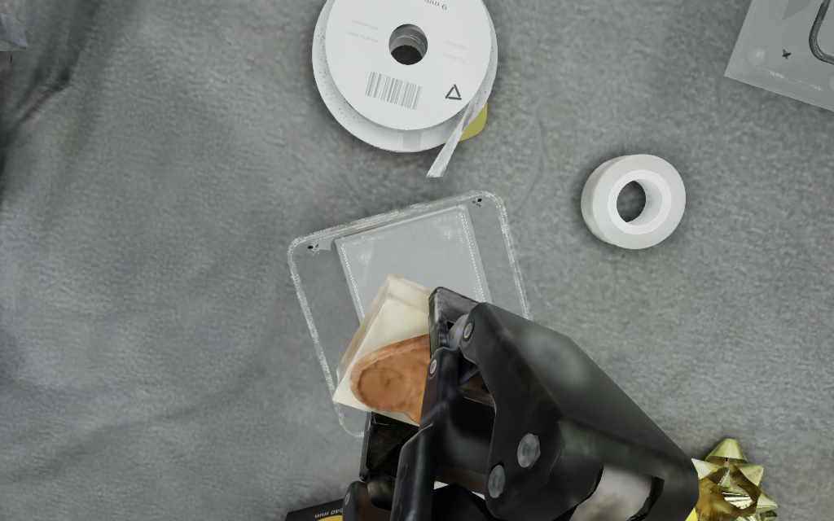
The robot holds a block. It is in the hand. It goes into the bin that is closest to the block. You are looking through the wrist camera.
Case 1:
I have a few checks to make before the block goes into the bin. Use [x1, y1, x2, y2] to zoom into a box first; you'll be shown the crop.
[210, 40, 620, 450]
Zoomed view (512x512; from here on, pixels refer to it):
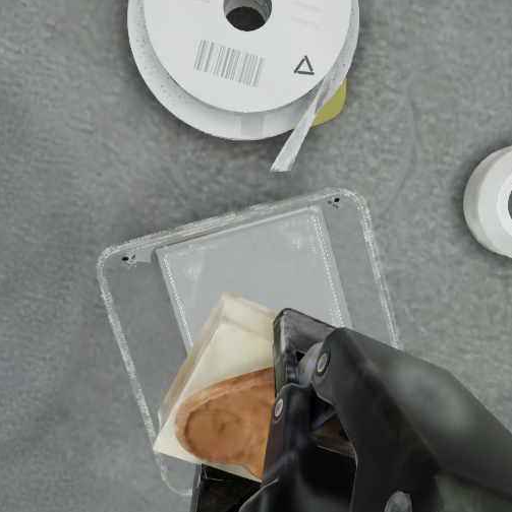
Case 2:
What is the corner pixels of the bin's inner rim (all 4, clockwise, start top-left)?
[98, 259], [353, 188], [414, 431], [175, 495]
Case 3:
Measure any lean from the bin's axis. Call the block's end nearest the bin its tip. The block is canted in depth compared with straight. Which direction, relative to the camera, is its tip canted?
Toward the camera
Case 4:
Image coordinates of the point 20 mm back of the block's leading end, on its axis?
[265, 423]
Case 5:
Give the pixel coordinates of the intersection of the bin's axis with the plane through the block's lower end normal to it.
[262, 376]
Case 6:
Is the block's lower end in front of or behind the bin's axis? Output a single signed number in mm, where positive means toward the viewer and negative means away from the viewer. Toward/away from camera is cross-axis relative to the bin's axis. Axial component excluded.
-1
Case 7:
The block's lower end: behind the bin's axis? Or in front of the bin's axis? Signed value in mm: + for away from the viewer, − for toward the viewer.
1
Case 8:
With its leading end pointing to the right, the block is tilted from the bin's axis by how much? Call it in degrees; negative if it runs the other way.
0
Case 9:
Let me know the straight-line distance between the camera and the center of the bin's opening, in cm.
23.1 cm
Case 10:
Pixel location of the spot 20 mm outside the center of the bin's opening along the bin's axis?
[261, 364]
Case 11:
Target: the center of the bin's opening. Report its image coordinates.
[260, 348]
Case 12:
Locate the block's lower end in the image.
[262, 379]
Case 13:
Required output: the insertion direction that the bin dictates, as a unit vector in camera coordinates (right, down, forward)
[-0.02, -0.16, 0.99]
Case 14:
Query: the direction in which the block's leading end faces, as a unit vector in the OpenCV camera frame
[-0.04, -0.49, 0.87]
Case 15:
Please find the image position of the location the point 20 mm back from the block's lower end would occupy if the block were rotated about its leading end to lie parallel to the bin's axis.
[263, 402]
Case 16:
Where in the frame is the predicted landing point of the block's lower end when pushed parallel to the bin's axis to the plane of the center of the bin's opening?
[260, 351]
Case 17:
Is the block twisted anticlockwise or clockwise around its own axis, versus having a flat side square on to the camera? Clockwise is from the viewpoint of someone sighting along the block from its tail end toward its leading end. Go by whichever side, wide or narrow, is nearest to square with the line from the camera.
clockwise
